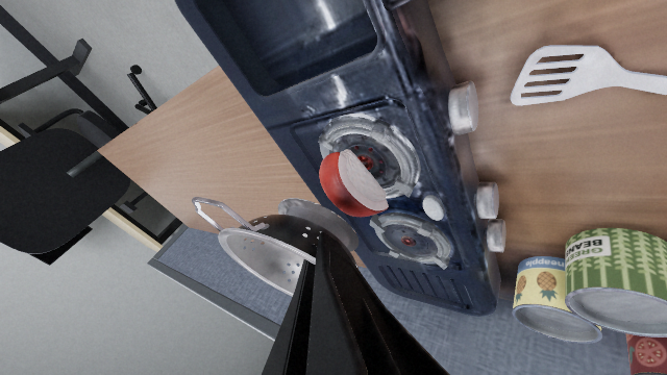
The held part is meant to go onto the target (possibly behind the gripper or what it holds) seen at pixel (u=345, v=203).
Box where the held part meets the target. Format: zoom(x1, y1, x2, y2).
zoom(260, 150, 390, 280)
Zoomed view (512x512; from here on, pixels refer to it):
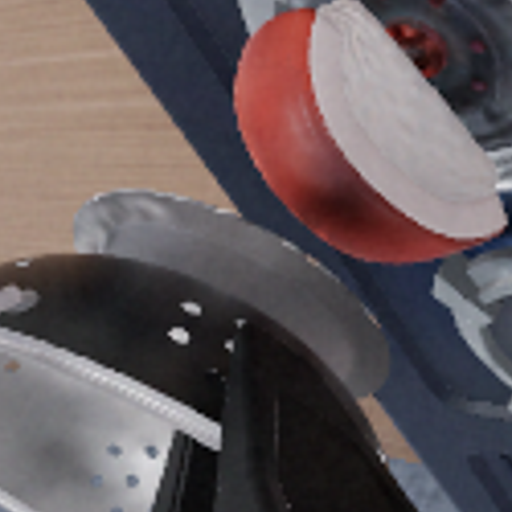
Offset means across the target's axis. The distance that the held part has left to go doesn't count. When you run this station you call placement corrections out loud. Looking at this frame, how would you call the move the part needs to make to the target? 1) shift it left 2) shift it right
2
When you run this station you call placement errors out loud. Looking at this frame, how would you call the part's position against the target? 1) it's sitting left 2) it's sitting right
1
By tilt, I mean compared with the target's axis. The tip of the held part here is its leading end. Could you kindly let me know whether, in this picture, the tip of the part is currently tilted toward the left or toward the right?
The tip is tilted toward the left.
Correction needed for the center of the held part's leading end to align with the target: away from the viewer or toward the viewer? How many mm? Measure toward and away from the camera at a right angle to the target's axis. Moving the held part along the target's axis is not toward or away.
Toward, 2.4 mm
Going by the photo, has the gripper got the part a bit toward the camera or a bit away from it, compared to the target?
A bit away from the camera, 2.4 mm.
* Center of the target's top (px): (336, 211)
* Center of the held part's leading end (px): (228, 301)
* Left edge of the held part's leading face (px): (74, 219)
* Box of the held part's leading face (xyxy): [74, 187, 391, 397]
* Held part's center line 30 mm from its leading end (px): (147, 456)
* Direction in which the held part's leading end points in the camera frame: [0.39, -0.74, 0.55]
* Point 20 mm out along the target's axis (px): (286, 296)
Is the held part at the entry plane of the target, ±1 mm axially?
No
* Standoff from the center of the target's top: 25.4 mm
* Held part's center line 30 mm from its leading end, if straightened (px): (135, 449)
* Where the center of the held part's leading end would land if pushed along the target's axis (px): (295, 193)
